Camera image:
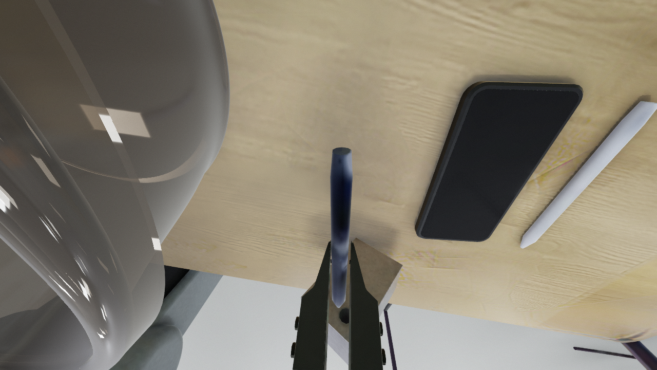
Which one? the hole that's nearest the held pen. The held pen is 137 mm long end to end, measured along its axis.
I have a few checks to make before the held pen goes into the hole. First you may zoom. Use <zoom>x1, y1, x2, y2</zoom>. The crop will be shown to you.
<zoom>280, 250, 380, 350</zoom>
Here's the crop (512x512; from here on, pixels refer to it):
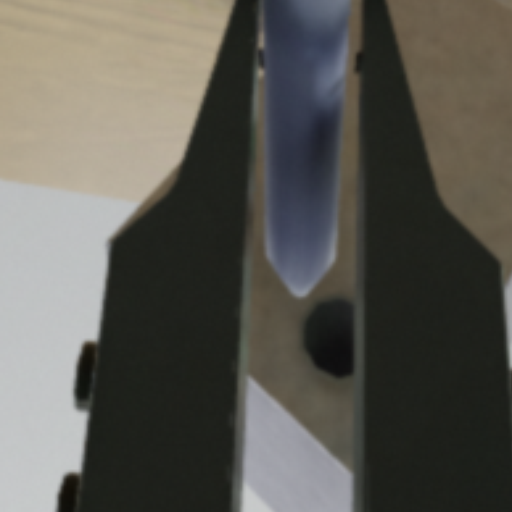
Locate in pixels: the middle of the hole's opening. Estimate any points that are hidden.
[339, 336]
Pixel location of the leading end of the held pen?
[299, 286]
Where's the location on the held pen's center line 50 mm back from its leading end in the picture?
[304, 99]
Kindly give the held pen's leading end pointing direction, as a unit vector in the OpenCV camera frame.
[0.02, 0.84, 0.55]
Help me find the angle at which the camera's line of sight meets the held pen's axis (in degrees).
25.4°
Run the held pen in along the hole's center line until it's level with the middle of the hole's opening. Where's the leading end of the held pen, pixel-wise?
[298, 347]
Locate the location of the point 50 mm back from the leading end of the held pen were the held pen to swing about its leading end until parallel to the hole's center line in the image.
[304, 103]
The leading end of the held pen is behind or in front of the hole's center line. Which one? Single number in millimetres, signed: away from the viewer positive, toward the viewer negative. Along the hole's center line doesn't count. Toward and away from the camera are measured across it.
-2.4
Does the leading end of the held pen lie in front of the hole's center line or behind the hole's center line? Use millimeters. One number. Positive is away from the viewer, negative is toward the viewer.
-2.4
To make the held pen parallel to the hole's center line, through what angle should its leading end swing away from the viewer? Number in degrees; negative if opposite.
+0.7
